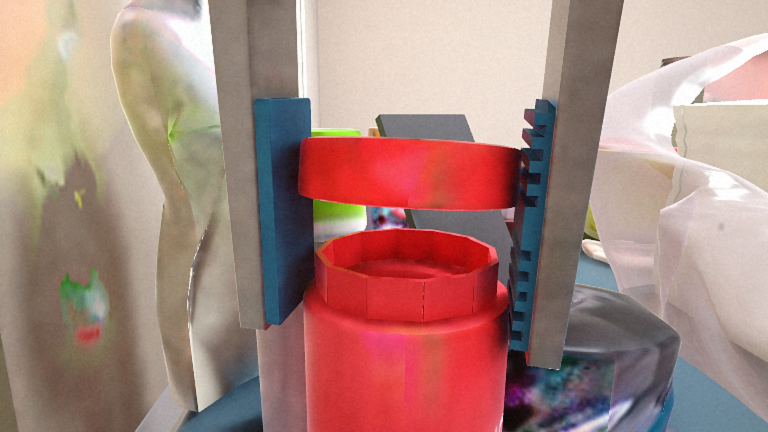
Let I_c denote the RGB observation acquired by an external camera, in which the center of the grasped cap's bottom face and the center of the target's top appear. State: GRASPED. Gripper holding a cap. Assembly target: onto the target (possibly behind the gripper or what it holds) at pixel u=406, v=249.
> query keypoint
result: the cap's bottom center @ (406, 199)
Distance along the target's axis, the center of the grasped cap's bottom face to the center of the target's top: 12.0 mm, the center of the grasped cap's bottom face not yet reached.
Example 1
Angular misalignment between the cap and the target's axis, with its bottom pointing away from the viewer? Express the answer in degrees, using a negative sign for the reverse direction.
-6
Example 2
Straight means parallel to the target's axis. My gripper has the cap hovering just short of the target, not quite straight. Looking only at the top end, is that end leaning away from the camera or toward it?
Away from the camera.
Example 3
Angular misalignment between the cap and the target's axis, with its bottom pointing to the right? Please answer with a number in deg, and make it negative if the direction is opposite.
-2
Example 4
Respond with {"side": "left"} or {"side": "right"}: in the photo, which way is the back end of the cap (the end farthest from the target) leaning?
{"side": "right"}
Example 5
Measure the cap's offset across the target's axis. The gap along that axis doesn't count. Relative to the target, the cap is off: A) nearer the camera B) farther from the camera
A
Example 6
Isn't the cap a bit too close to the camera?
Yes
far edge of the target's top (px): (407, 228)
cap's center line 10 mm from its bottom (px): (409, 153)
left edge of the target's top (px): (317, 247)
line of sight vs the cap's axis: 86 deg
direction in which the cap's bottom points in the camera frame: [-0.05, 0.99, 0.11]
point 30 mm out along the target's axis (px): (409, 115)
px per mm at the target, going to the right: 4.4
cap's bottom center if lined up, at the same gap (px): (407, 198)
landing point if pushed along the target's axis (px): (406, 251)
